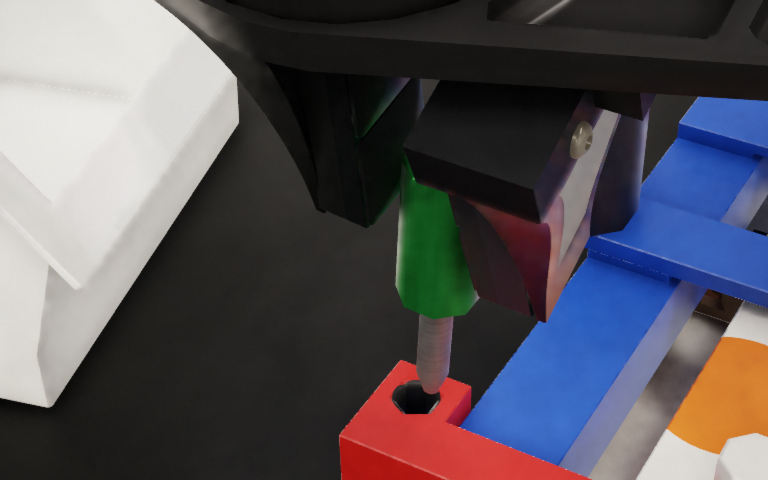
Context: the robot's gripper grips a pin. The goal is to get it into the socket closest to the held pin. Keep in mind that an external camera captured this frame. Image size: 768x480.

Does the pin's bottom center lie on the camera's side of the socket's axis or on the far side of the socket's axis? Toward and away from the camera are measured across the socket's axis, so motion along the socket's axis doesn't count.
camera's side
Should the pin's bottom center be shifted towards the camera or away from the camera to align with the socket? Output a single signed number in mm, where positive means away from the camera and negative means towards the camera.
8
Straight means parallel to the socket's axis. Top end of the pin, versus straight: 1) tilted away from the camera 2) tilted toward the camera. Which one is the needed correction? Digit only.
1
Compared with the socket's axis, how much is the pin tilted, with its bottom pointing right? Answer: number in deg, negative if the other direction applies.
-2.9
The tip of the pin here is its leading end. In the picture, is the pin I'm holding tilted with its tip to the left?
Yes
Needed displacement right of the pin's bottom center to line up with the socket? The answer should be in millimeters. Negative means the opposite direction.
-3
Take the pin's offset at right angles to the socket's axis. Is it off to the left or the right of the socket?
right
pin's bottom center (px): (431, 389)
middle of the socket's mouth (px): (416, 396)
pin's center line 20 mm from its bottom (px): (436, 310)
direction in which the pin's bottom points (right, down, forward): [-0.03, 0.76, 0.64]
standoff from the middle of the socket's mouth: 10 mm
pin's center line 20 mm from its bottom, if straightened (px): (431, 307)
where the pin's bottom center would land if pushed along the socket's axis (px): (430, 426)
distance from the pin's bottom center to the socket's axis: 8 mm
